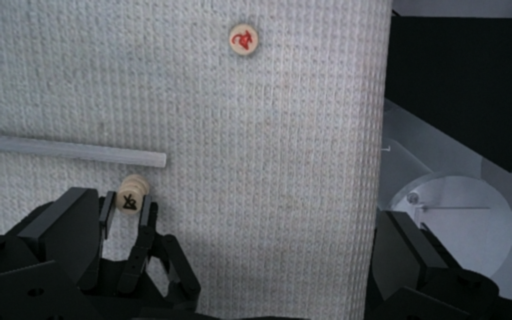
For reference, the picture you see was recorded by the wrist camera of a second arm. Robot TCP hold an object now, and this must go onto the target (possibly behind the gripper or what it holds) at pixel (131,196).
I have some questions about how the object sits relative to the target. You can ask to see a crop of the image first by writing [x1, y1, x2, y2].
[100, 170, 200, 270]
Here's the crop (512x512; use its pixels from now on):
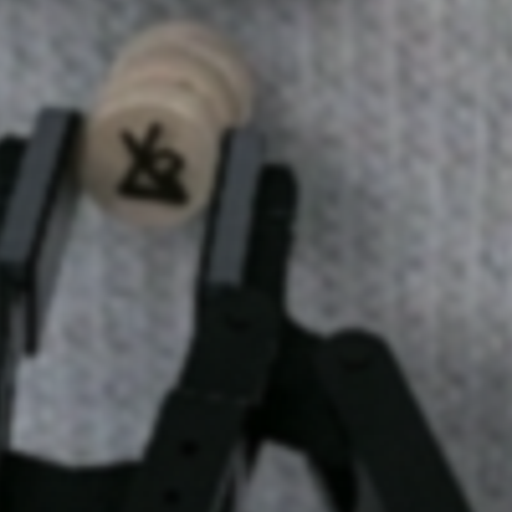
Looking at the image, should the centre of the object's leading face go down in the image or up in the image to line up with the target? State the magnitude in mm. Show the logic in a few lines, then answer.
Leading end at (157, 141), target at (160, 134)
Gap along the axis ≈ 2.3 mm
Pushed straight on, it lands at (160, 136)
Its miss has a component of 1.5 px down in the image
Scale that way ≈ 5.44 px/mm
Offset = 1.5 / 5.44 = 0.3 mm
Answer: Up, 0.3 mm
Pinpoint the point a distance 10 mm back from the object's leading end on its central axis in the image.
(148, 163)
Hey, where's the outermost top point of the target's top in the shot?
(155, 70)
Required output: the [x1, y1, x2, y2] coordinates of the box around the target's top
[92, 70, 227, 196]
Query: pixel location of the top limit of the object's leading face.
(151, 76)
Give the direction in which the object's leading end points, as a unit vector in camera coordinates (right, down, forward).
[-0.11, -0.31, 0.94]
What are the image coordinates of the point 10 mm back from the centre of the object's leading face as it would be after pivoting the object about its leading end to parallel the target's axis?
(143, 162)
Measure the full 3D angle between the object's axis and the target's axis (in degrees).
5 degrees
